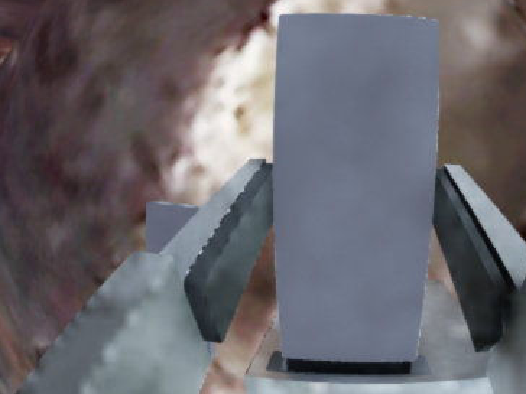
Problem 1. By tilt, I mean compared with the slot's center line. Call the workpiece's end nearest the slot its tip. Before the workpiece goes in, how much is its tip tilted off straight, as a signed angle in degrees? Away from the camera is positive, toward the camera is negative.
+5.7°
